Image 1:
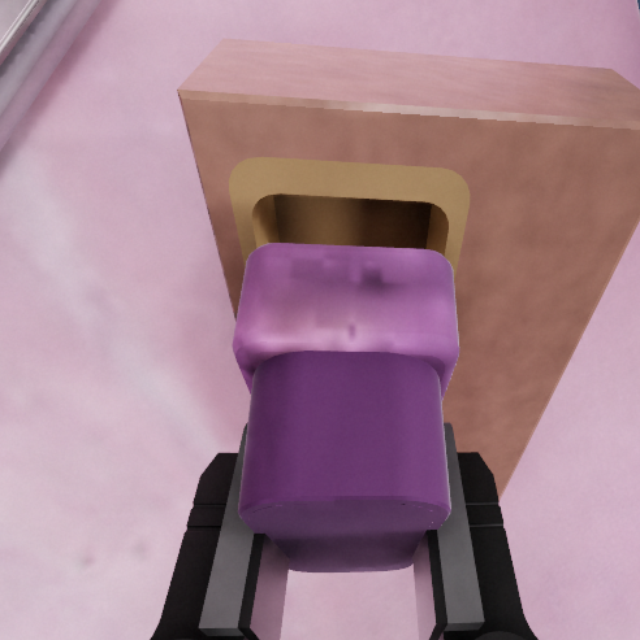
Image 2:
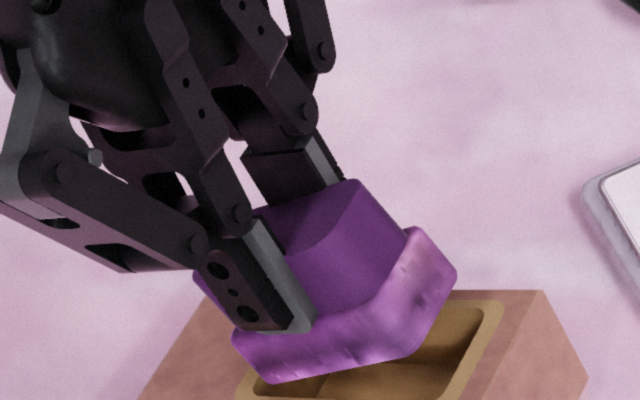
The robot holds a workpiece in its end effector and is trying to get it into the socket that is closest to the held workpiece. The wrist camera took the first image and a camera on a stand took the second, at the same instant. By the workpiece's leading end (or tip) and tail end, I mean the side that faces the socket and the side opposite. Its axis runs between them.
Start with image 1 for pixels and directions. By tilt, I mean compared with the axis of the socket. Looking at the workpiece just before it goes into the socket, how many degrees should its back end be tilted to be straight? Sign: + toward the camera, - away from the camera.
+14°

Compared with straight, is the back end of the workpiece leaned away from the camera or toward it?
Away from the camera

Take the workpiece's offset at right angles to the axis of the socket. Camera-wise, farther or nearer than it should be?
Nearer

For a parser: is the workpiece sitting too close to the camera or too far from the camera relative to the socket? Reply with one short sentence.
It is too close to the camera.
